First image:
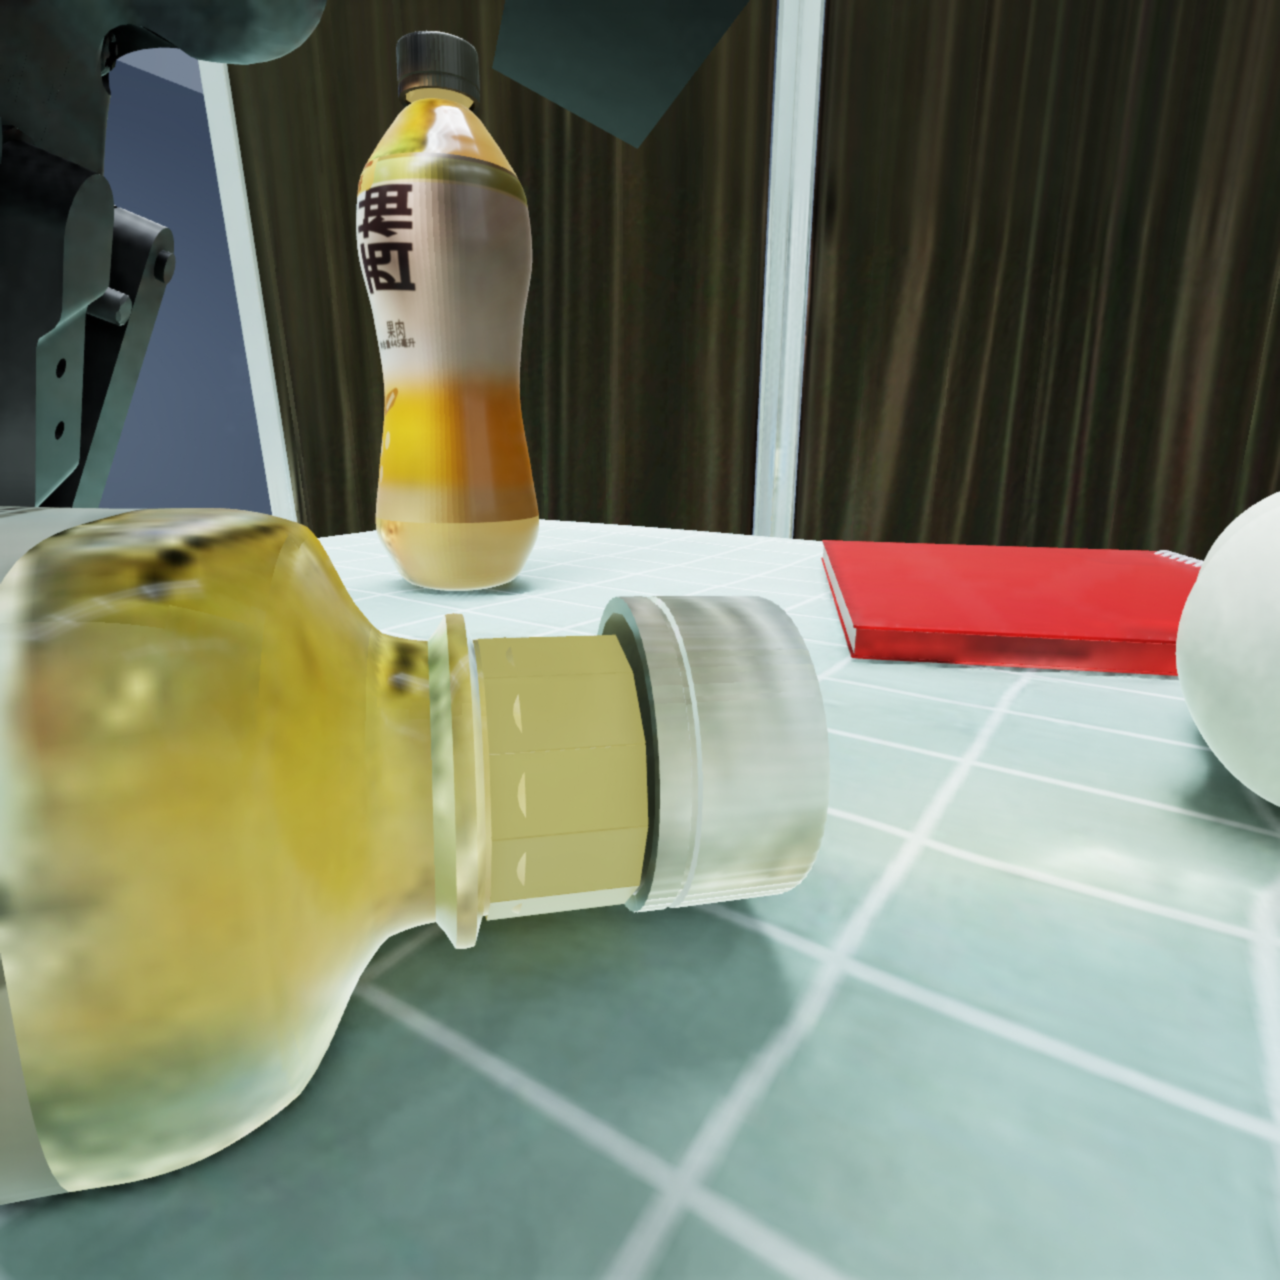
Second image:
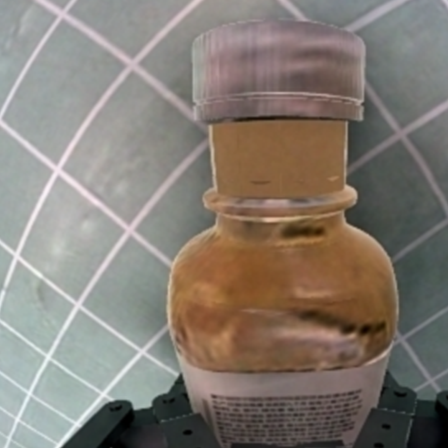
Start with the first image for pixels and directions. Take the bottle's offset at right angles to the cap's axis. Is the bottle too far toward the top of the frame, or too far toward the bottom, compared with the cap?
Too far toward the bottom
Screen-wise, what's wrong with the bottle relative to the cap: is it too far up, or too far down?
It's too far down on the screen.
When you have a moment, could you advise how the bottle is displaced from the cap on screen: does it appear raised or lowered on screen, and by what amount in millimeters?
Lowered, 1.8 mm
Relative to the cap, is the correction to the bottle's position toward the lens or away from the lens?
Toward the lens
